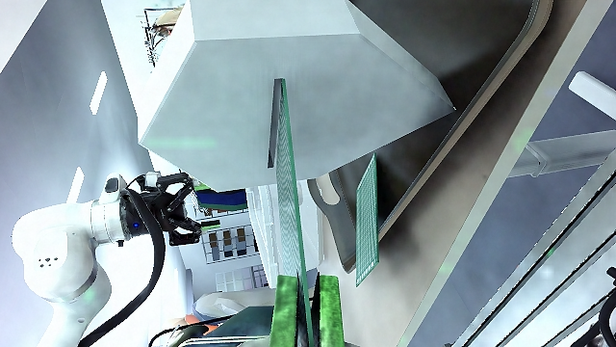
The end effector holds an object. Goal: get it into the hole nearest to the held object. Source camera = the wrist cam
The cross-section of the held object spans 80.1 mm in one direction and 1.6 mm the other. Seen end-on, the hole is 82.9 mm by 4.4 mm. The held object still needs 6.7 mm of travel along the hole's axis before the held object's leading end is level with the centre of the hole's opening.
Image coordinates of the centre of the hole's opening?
(274, 130)

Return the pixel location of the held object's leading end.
(279, 131)

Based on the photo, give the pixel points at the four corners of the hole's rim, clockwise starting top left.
(274, 78), (282, 78), (273, 167), (267, 168)

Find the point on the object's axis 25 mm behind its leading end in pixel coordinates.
(282, 167)

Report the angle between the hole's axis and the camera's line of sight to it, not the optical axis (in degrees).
52

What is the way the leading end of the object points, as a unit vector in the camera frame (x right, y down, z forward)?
[-0.11, -0.83, 0.54]

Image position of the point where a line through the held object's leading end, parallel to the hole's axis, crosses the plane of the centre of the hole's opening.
(277, 122)

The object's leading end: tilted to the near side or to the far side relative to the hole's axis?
Far side

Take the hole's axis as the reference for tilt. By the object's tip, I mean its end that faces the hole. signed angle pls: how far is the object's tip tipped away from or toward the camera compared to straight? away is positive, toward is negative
+3°

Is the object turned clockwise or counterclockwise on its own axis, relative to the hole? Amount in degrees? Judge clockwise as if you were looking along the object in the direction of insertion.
1 degree counterclockwise

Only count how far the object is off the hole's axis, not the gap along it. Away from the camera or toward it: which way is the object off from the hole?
toward

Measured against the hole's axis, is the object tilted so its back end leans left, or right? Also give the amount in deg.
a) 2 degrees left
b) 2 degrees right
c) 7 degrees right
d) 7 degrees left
d

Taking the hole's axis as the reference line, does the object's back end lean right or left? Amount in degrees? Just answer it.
7 degrees left

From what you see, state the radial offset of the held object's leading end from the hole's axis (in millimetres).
7
